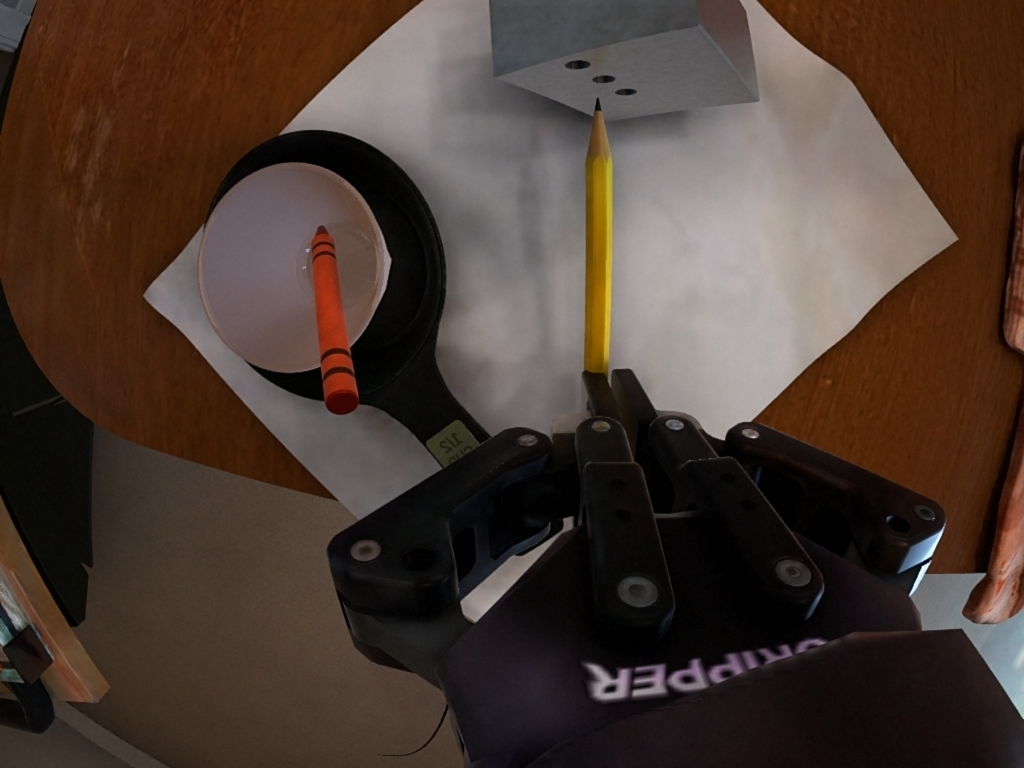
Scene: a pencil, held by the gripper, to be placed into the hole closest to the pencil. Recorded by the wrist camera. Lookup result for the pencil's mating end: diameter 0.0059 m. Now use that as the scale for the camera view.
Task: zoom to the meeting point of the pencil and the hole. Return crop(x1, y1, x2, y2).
crop(510, 40, 680, 210)
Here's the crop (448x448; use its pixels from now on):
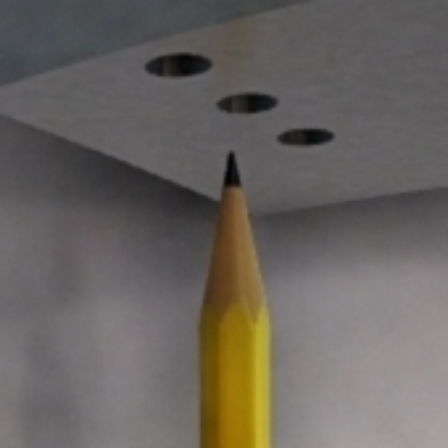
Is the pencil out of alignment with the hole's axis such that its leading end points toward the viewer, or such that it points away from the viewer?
toward
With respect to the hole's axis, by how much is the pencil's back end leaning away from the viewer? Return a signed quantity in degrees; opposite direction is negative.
+7
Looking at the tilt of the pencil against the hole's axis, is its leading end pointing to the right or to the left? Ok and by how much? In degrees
right, 4°
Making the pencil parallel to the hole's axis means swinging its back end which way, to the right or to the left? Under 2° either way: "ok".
right
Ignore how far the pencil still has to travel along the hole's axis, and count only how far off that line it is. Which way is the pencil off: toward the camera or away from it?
Away from the camera, 2.8 mm.
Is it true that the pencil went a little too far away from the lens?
Yes
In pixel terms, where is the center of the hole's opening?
(247, 103)
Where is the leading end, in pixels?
(231, 150)
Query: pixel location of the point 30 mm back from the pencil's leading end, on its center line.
(234, 412)
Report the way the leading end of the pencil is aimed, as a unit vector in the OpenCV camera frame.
[-0.02, -0.94, -0.35]
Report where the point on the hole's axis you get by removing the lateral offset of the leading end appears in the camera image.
(250, 141)
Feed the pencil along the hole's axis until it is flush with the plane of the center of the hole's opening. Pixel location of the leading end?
(227, 113)
